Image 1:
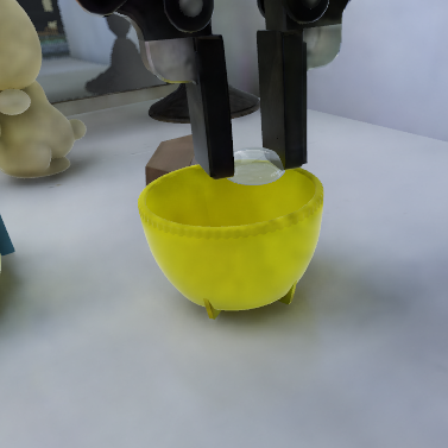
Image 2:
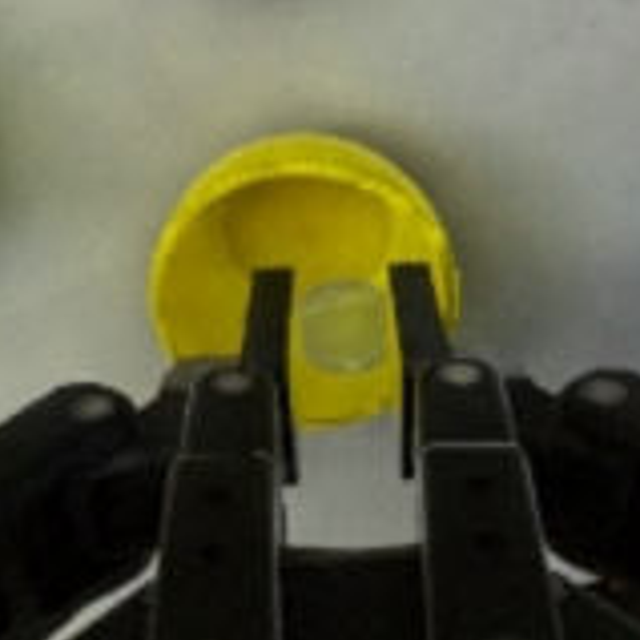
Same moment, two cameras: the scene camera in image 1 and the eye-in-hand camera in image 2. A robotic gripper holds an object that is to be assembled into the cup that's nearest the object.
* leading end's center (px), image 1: [253, 174]
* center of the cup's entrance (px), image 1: [230, 188]
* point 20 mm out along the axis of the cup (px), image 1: [224, 123]
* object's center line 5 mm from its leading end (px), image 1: [253, 159]
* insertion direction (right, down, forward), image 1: [0.06, 0.84, 0.55]
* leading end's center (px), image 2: [345, 319]
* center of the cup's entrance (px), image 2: [303, 307]
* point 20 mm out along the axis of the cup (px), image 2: [300, 367]
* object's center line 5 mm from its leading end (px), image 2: [346, 335]
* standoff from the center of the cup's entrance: 3.6 mm
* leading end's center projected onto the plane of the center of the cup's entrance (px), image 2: [345, 309]
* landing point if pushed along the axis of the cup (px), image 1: [254, 185]
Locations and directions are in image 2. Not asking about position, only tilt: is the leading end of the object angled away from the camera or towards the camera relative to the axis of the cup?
towards
